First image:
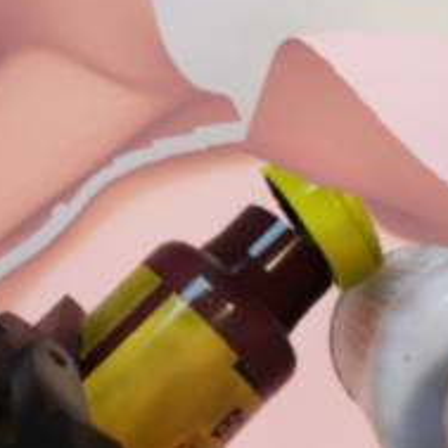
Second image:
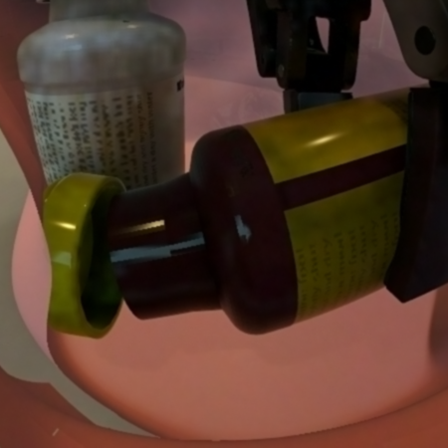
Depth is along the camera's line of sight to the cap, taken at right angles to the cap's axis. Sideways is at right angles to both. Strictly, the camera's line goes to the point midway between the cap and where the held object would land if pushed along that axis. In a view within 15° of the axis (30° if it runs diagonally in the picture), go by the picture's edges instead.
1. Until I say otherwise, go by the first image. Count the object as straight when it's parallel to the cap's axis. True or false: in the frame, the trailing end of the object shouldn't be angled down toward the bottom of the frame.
True
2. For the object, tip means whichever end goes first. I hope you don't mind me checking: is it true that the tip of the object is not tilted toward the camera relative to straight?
Yes
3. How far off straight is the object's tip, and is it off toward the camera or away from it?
13°, away from the camera
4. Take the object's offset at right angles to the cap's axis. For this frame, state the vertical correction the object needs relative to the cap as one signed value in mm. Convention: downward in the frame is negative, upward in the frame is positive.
+1.7 mm
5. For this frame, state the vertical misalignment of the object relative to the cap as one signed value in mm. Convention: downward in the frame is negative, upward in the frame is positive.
-1.7 mm
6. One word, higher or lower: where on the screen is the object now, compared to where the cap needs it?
lower
